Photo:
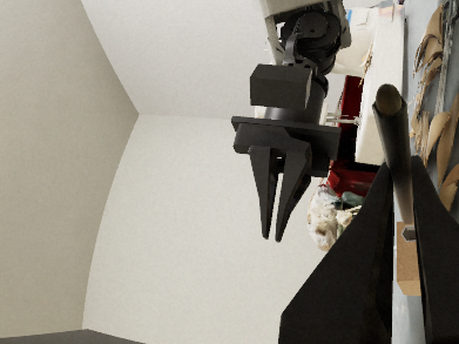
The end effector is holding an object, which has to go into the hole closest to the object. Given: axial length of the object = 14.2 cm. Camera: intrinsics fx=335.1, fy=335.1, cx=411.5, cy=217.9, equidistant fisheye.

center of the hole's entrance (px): (410, 233)
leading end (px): (408, 218)
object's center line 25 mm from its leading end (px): (406, 208)
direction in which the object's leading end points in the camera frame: [0.02, 0.21, 0.98]
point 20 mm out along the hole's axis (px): (406, 220)
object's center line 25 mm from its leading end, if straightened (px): (402, 197)
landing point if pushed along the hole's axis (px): (413, 237)
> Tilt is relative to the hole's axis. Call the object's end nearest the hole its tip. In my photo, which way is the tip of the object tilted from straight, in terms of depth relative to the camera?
Away from the camera
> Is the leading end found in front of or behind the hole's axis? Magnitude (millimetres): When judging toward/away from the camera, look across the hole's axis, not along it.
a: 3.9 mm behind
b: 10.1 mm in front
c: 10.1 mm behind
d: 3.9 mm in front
d
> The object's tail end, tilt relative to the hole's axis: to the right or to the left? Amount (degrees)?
1° right
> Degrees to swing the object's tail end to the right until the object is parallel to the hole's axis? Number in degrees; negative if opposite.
-1
